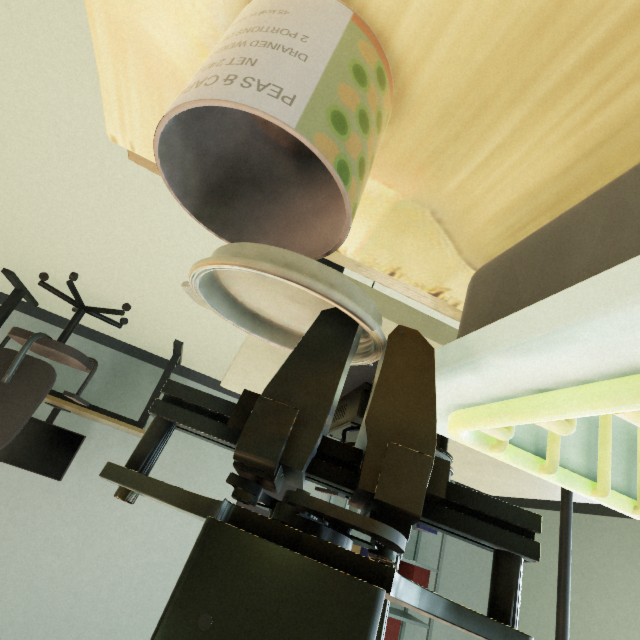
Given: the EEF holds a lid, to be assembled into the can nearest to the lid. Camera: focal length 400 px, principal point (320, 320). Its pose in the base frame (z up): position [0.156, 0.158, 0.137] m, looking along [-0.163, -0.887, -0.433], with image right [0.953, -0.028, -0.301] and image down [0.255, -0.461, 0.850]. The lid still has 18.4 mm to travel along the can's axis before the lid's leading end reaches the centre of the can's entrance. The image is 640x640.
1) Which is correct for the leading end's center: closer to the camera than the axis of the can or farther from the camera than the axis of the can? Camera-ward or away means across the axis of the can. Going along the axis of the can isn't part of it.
farther
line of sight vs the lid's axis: 68°
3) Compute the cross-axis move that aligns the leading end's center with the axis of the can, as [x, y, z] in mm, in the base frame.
[-18.6, 20.7, 0.0]
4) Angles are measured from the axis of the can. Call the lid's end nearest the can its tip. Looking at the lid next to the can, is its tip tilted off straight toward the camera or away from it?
Its tip is tilted off toward the camera.
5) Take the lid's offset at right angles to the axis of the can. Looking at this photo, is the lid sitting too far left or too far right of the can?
It's sitting too far right.
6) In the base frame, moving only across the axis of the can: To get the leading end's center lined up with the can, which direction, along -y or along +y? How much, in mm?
+y, 20.7 mm
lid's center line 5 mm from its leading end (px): (289, 311)
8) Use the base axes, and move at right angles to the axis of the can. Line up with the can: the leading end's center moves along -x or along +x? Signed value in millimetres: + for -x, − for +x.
18.6
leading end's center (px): (295, 297)
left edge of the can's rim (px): (157, 151)
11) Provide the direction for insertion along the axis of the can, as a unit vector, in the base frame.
[0.00, 0.00, -1.00]
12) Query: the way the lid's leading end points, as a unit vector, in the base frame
[0.04, 0.08, -1.00]
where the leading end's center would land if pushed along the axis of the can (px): (312, 253)
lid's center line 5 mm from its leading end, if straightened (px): (290, 310)
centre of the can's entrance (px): (252, 198)
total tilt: 5°
